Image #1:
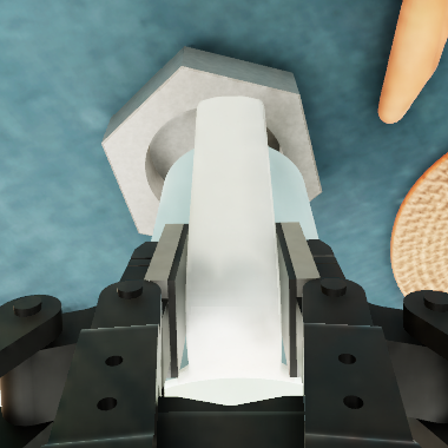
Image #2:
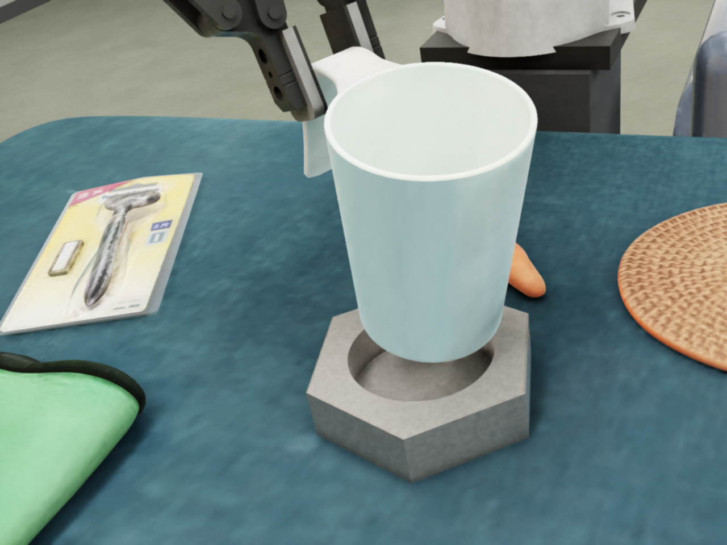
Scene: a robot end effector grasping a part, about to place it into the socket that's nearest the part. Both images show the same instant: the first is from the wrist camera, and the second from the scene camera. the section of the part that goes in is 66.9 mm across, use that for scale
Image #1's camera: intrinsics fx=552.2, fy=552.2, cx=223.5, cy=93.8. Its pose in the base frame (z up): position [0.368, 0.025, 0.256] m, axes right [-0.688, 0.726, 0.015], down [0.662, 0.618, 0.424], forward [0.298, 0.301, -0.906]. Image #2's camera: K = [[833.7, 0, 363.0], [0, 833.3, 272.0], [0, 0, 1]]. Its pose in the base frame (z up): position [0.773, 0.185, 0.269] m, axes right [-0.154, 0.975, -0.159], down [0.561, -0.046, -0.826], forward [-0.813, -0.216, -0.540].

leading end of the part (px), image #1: [233, 189]
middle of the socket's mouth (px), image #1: [214, 168]
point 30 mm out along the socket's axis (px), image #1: [214, 205]
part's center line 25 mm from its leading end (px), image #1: [234, 233]
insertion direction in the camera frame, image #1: [-0.01, -0.42, 0.91]
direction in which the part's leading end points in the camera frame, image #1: [0.01, -0.60, 0.80]
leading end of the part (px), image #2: [430, 310]
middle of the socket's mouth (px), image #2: [420, 351]
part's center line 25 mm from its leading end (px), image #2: [430, 271]
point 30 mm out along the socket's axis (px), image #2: [412, 298]
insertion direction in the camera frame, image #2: [0.16, 0.83, 0.54]
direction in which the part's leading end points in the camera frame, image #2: [0.06, 0.72, 0.69]
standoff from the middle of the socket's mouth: 18.1 mm
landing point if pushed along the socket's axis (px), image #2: [434, 342]
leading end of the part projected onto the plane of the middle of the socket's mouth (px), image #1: [232, 168]
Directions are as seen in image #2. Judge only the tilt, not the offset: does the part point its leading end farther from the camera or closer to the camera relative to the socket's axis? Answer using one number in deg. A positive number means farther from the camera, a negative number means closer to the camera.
11
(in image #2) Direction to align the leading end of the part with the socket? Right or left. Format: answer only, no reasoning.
left
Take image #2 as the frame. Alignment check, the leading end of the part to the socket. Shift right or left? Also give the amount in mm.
7.3 mm left
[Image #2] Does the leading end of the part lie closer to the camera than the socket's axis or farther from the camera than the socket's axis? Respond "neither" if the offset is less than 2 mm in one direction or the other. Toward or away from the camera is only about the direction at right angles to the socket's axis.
farther
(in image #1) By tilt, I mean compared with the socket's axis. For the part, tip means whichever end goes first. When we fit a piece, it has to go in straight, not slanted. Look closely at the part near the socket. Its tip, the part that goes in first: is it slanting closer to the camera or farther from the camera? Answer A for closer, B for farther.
A
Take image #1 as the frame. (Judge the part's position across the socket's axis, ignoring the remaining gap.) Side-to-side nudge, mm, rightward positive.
-8.9 mm
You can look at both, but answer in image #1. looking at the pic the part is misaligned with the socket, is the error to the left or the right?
to the right
